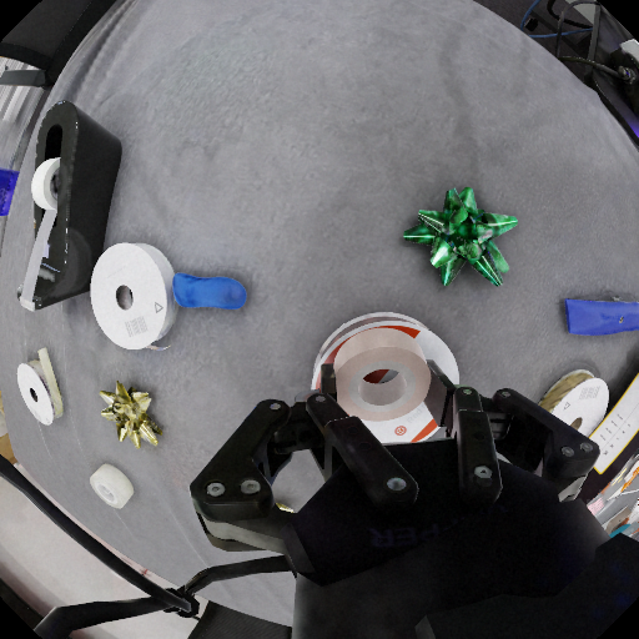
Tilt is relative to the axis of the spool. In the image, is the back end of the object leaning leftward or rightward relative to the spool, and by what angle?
Leftward, 5°
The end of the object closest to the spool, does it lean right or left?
It leans right.
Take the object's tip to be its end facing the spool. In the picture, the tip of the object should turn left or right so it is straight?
left
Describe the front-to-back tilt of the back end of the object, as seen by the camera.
Leaning away from the camera
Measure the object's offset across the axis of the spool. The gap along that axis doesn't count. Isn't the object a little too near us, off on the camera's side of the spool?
Yes
